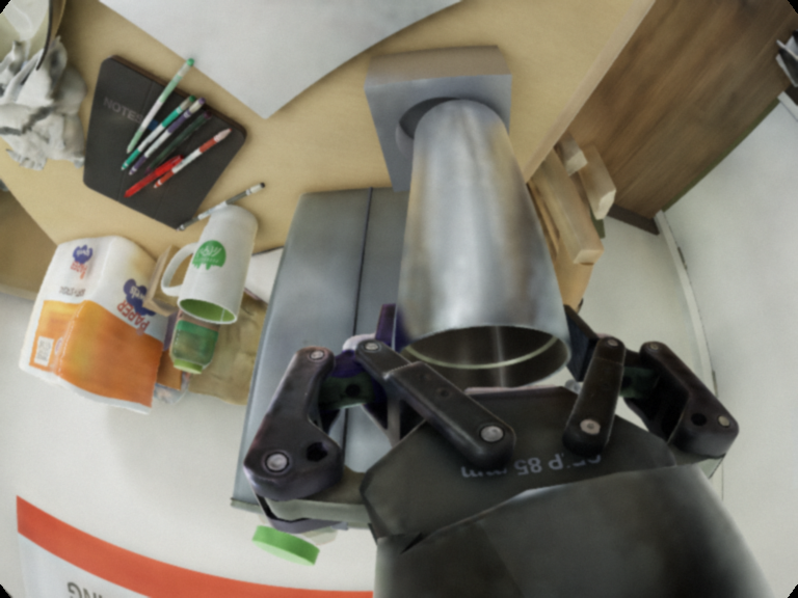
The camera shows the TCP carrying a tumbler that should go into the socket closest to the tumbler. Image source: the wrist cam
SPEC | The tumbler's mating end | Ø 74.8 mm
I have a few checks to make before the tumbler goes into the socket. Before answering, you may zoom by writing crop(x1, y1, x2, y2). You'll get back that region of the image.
crop(200, 0, 680, 480)
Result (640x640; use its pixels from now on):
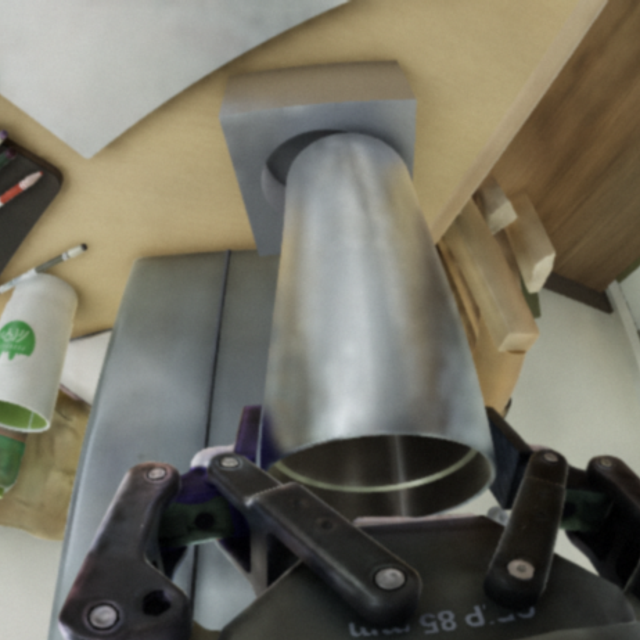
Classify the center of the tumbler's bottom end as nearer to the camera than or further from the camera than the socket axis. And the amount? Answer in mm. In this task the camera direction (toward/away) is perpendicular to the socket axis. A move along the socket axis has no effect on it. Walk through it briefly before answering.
Leading end at (348,186), socket at (326,183)
Gap along the axis ≈ 6.6 mm
Pushed straight in, it lands at (347,180)
Its miss has a component of 1.1 px nearer to the camera
Scale that way ≈ 1.25 px/mm
Offset = 1.1 / 1.25 = 0.9 mm
So: 0.9 mm nearer
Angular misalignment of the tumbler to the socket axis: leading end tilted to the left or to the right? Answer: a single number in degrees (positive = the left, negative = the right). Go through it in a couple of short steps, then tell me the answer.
Leading end at (348,186)
50 mm back along its center line: (355,233)
If it were straight, that would be at (356,243)
The difference has a component of 0.2 px to the left
At about 1.89 px/mm, that's 0.2 / 1.89 = 0.1 mm
Its tail end leans asin(0.1 / 50) = 0° that way
So: 0
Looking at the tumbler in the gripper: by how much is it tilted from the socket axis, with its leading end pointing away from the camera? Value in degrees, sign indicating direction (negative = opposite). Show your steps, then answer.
If it were straight, the tumbler would be seen about 38° from end-on
It's seen about 30° from end-on
Its tail end leans 38 - 30 = 8° nearer to the camera, so its leading end points further from the camera
So: 8
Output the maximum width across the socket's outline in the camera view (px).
129
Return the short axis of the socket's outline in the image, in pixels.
99
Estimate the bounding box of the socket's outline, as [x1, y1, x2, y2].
[261, 129, 390, 229]
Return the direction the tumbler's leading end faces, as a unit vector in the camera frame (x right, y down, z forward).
[0.07, -0.84, 0.55]
